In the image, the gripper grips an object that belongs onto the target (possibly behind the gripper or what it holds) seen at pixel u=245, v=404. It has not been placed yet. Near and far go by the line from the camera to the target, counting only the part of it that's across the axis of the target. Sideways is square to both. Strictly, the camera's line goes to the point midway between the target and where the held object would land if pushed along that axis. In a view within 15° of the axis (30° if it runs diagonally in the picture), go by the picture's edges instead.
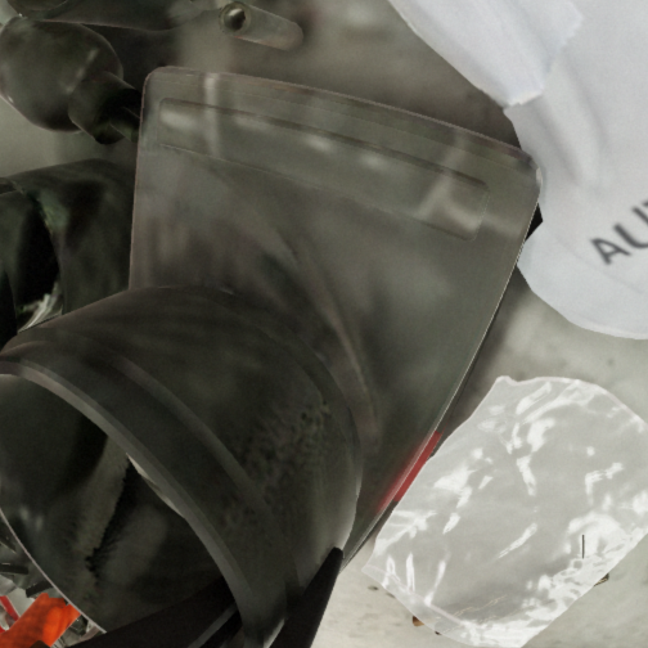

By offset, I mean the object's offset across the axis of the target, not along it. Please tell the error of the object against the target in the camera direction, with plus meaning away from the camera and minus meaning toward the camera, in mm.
+16.1 mm

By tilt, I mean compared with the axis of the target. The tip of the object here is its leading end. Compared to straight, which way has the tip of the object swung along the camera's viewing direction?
Away from the camera

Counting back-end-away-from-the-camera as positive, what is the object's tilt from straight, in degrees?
-3.2 degrees

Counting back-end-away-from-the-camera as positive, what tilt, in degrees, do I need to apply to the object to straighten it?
3.2 degrees
